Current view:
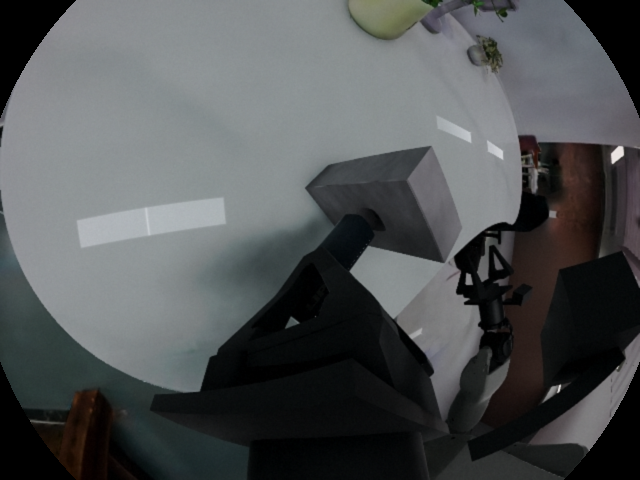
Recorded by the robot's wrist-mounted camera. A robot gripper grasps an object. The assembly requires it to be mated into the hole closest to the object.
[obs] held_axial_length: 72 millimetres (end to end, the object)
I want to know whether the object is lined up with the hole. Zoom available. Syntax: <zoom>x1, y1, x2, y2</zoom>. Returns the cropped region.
<zoom>280, 150, 430, 300</zoom>
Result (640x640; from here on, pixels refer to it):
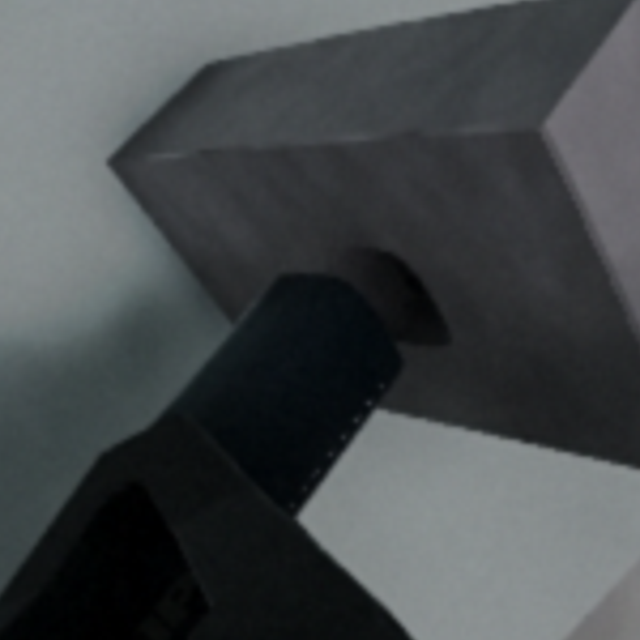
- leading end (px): (341,323)
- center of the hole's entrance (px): (390,297)
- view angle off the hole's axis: 62 deg
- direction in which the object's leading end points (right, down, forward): [0.60, -0.72, 0.35]
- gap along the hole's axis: 11 mm
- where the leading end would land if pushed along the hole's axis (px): (381,274)

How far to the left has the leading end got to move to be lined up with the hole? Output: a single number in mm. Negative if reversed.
-3

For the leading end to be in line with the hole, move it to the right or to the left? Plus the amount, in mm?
3 mm right

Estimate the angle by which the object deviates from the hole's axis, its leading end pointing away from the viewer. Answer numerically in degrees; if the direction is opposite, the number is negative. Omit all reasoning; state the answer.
+4

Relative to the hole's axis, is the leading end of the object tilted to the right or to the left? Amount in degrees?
2 deg left

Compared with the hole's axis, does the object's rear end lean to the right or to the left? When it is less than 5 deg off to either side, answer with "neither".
neither
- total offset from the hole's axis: 5 mm
